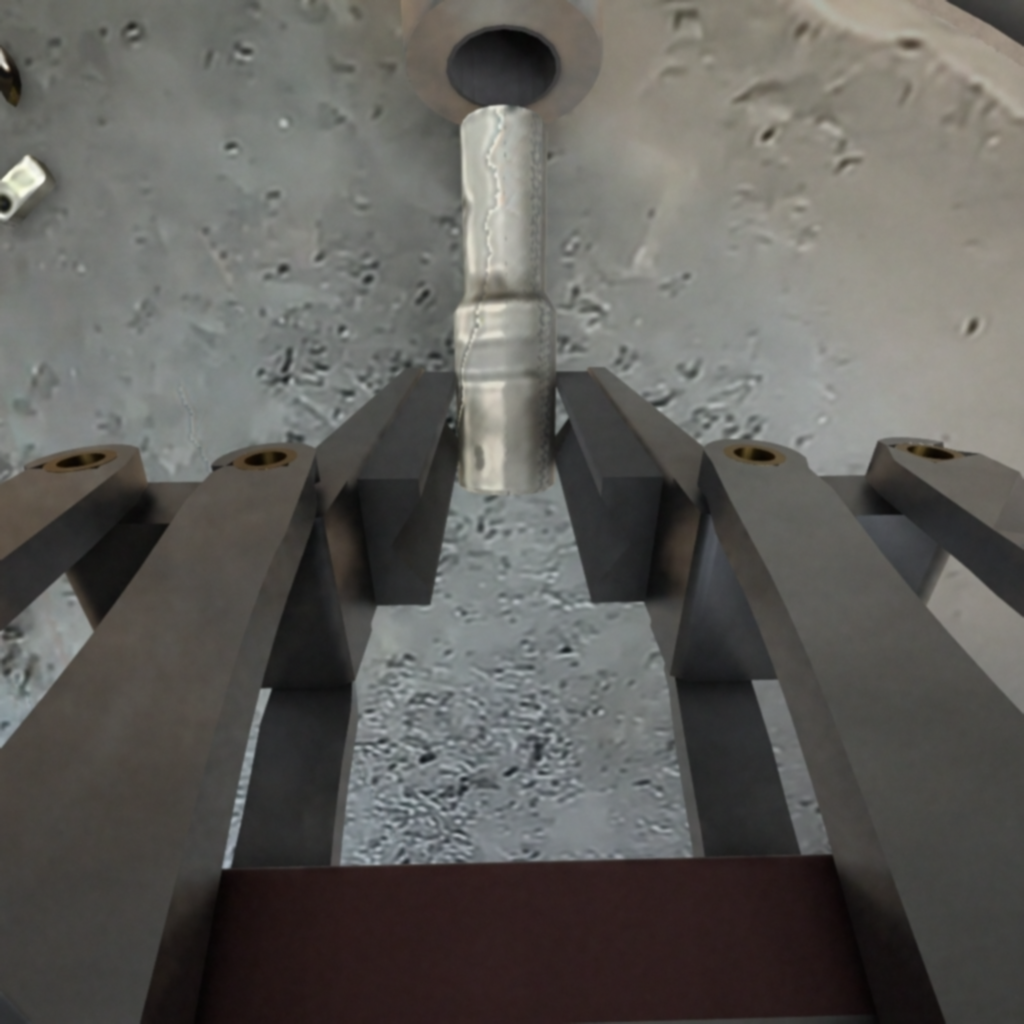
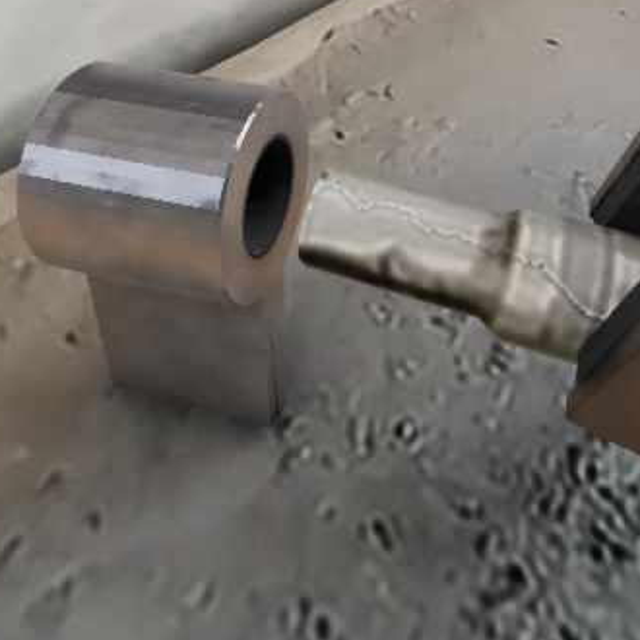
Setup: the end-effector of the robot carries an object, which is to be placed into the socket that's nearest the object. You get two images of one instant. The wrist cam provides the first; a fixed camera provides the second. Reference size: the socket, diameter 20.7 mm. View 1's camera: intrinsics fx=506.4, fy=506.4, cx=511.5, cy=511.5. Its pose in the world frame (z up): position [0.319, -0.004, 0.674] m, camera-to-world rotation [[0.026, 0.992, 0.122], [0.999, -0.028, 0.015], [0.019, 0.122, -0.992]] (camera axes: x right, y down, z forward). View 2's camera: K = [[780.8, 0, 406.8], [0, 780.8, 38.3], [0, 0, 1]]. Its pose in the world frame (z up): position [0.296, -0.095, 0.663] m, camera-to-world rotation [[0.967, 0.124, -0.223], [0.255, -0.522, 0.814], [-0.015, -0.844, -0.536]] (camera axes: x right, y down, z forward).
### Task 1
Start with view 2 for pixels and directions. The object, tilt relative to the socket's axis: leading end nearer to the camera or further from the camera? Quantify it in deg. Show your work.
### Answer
If it were straight, the object would be seen about 73° from end-on
It's seen about 77° from end-on
Its tail end leans 77 - 73 = 4° further from the camera, so its leading end points nearer to the camera
Answer: 4° nearer
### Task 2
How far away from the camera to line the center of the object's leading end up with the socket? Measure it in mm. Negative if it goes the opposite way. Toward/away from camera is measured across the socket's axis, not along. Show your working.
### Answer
View 2: leading end at [316, 214], socket at [270, 195]
View 1: leading end at [503, 127], socket at [503, 72]
Let g be the gap along the axis, d the offset away from view 2's camera, and s the offset downward in view 2
s ≈ 1.8 mm
In view 2 it looks 8.7 mm out along the axis: 0.93 g + 0.36 d = 8.7
In view 1 it looks -0.3 mm across the axis (right is positive): 0.67 d - 0.75 s = -0.3
Solving: g = 8.7 mm, d = 1.6 mm
Answer: -1.6
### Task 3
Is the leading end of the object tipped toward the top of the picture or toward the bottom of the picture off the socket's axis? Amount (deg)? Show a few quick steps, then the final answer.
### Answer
Leading end at [316, 214]
50 mm back along its center line: [594, 295]
If it were straight, that would be at [601, 267]
The difference has a component of 29.2 px toward the bottom of the picture
At about 6.22 px/mm, that's 29.2 / 6.22 = 4.7 mm
Its tail end leans asin(4.7 / 50) = 5° that way, so its leading end points toward the top of the picture
Answer: 5° up
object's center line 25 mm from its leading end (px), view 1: [505, 259]
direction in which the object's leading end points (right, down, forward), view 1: [-0.01, -0.97, -0.24]
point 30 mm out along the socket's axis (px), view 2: [432, 225]
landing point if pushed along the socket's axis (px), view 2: [271, 206]
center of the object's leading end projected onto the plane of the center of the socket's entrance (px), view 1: [502, 80]
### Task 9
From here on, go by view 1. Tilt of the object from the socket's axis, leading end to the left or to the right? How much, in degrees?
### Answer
1° right
